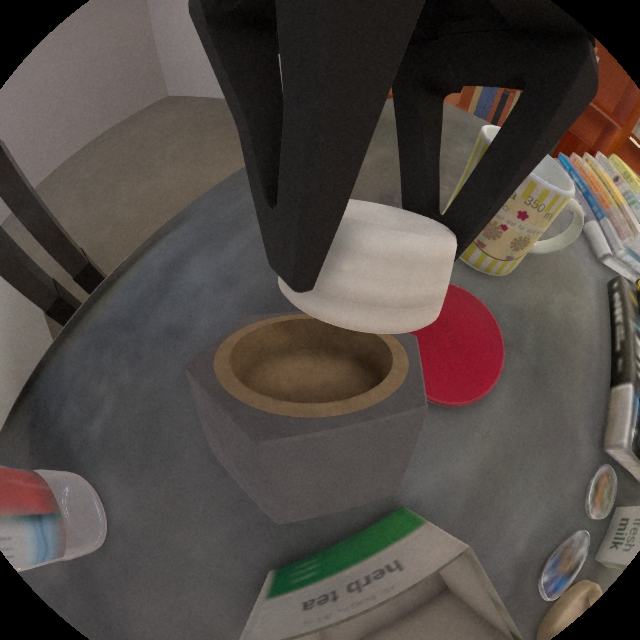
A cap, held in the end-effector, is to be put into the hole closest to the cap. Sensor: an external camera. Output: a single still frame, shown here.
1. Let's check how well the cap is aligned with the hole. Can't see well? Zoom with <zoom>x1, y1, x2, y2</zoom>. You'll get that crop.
<zoom>210, 80, 590, 460</zoom>
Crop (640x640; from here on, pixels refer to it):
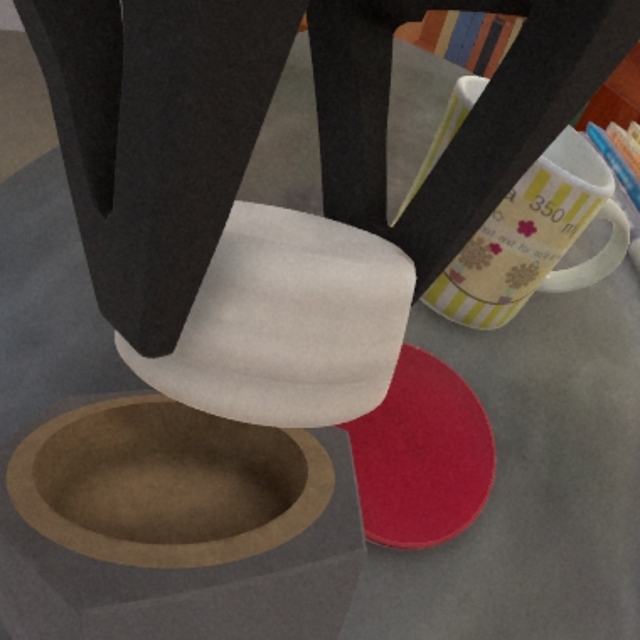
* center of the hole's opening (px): [170, 455]
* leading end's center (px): [253, 352]
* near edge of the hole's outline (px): [153, 544]
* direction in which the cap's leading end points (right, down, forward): [-0.11, 0.84, 0.53]
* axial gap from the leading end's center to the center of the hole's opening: 18 mm
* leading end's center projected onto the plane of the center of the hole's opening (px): [245, 455]
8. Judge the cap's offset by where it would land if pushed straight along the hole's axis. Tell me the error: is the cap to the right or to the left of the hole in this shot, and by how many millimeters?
To the right, 13 millimeters
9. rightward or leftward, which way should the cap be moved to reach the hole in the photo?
leftward
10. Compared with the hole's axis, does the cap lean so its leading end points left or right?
left
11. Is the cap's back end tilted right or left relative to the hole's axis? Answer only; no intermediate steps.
right
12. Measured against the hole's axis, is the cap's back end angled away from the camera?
no
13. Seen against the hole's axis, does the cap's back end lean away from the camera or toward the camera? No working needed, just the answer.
toward
